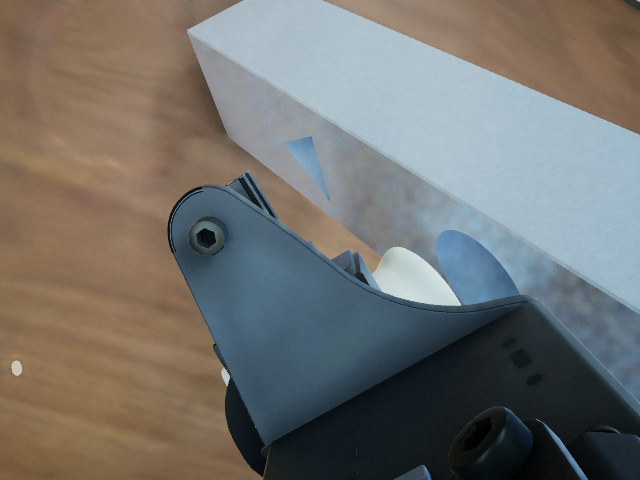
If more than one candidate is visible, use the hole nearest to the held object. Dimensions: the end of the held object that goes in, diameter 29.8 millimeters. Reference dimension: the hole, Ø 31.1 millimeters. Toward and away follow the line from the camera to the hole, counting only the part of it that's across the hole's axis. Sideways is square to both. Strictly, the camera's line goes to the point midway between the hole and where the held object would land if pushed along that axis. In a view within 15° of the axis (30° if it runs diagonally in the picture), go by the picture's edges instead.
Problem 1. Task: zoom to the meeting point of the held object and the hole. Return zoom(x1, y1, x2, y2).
zoom(320, 140, 550, 370)
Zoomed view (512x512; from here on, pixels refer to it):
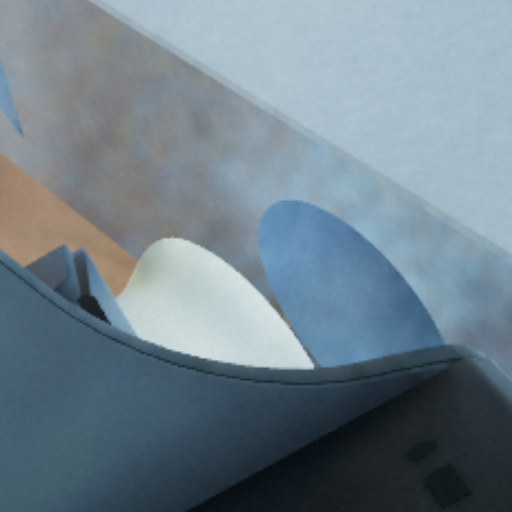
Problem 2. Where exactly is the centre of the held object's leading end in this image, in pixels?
[238, 353]
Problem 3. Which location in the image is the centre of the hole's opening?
[353, 318]
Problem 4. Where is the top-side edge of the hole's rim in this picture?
[267, 208]
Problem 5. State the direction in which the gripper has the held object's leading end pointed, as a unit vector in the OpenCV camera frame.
[0.79, -0.54, 0.30]
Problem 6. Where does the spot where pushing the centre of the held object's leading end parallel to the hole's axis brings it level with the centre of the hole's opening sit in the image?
[336, 281]
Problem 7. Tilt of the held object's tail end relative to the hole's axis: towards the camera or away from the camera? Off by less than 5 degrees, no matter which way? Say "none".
none
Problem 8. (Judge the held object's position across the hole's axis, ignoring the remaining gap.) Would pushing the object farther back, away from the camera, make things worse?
No
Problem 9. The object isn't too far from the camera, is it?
No, it isn't.
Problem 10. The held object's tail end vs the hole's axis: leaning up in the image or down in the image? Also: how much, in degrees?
1 degree down
